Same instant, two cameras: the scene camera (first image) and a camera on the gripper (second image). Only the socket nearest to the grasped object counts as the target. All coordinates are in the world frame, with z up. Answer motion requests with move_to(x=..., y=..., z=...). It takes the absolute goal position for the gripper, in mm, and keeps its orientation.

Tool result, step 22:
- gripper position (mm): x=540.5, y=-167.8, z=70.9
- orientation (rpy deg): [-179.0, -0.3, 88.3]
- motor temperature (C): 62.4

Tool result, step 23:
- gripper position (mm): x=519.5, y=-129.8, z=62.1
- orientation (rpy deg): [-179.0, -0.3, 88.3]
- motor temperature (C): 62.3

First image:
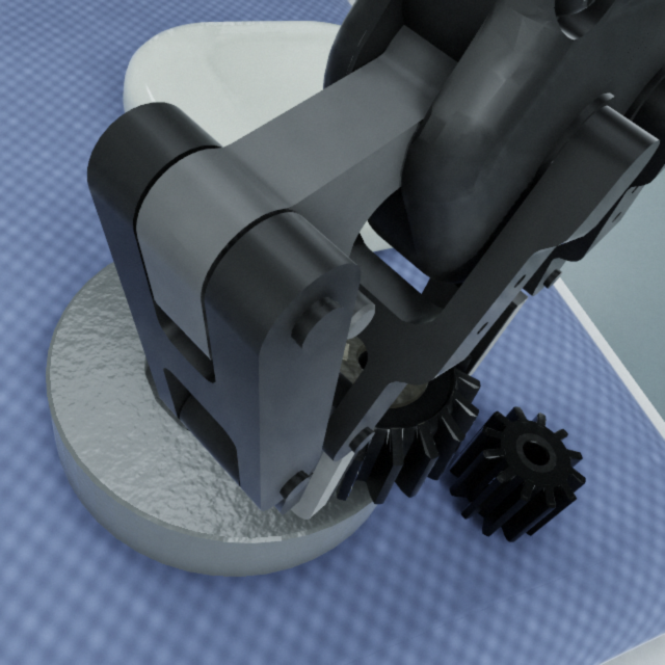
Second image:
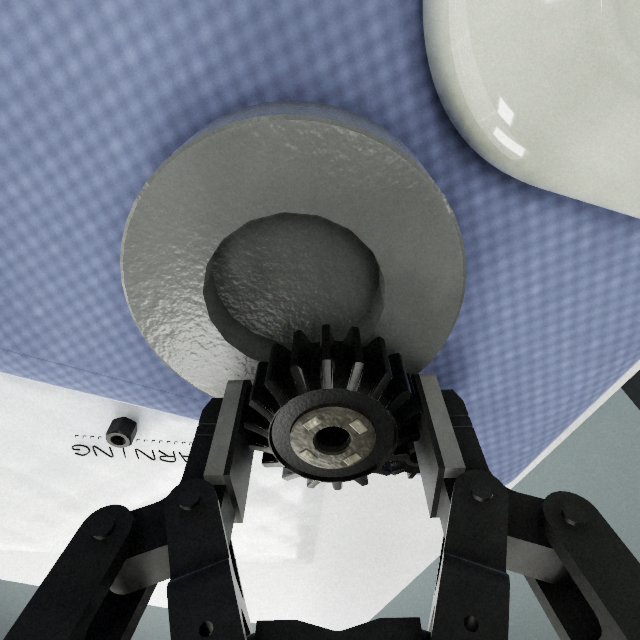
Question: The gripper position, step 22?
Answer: x=540.5, y=-167.8, z=70.9

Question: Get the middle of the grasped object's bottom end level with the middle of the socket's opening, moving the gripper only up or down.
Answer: move_to(x=519.5, y=-129.8, z=57.1)

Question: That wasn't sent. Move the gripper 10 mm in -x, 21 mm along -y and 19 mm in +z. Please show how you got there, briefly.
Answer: Now at x=519.5, y=-129.8, z=62.1
Move by x=-10.0, y=-21.0, z=19.0
x: 519.5 - 10.0 = 509.5
y: -129.8 - 21.0 = -150.8
z: 62.1 + 19.0 = 81.1
So: move_to(x=509.5, y=-150.8, z=81.1)
